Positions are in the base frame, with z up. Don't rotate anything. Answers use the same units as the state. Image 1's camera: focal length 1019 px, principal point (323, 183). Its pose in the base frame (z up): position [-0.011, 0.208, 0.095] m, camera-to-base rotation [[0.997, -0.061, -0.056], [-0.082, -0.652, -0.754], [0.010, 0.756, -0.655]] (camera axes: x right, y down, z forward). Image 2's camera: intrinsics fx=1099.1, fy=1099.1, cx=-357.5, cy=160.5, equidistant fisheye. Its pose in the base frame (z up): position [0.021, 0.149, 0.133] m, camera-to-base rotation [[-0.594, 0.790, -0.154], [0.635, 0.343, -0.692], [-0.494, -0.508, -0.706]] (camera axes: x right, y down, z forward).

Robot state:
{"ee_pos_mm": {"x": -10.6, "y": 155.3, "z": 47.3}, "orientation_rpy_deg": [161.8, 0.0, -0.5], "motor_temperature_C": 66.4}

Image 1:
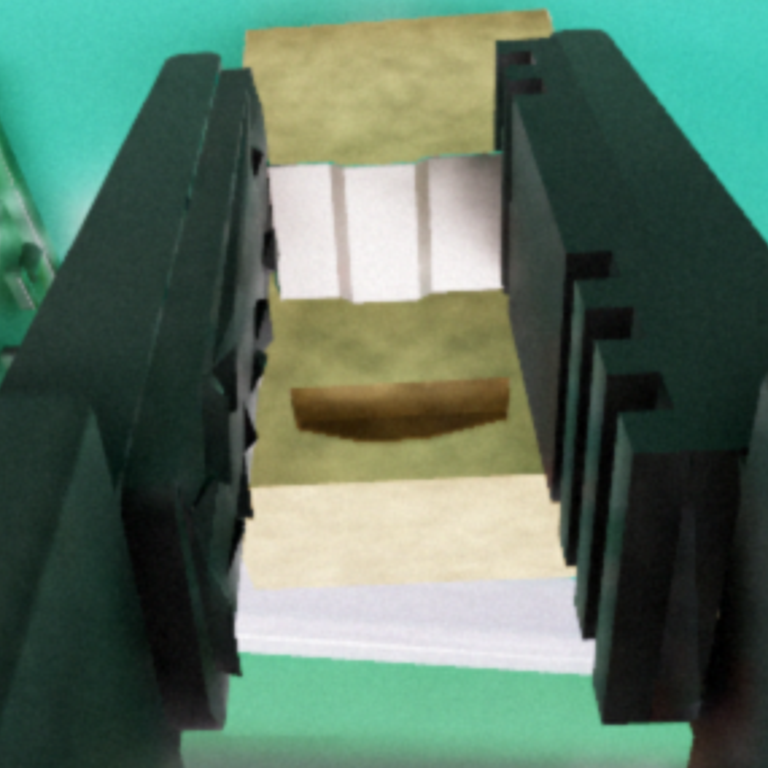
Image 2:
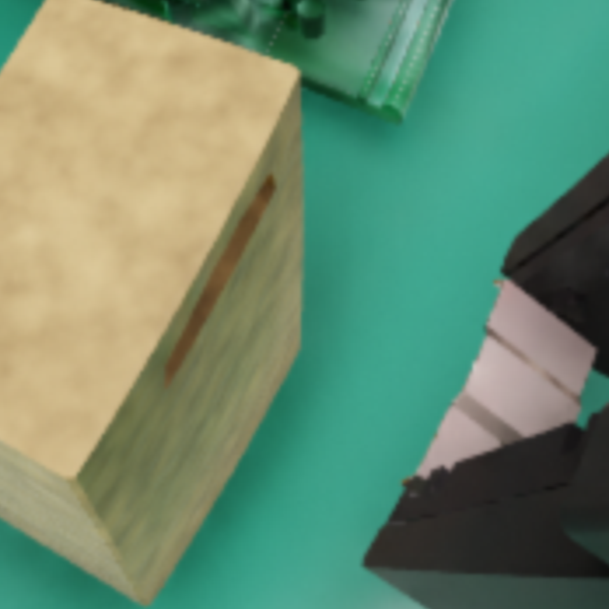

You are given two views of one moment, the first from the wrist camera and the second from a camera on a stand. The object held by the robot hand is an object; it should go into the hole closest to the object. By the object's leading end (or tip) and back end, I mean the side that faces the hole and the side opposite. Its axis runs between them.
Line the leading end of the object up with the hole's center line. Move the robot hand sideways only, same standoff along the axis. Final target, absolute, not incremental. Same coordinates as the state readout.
{"x": -10.7, "y": 155.3, "z": 45.6}
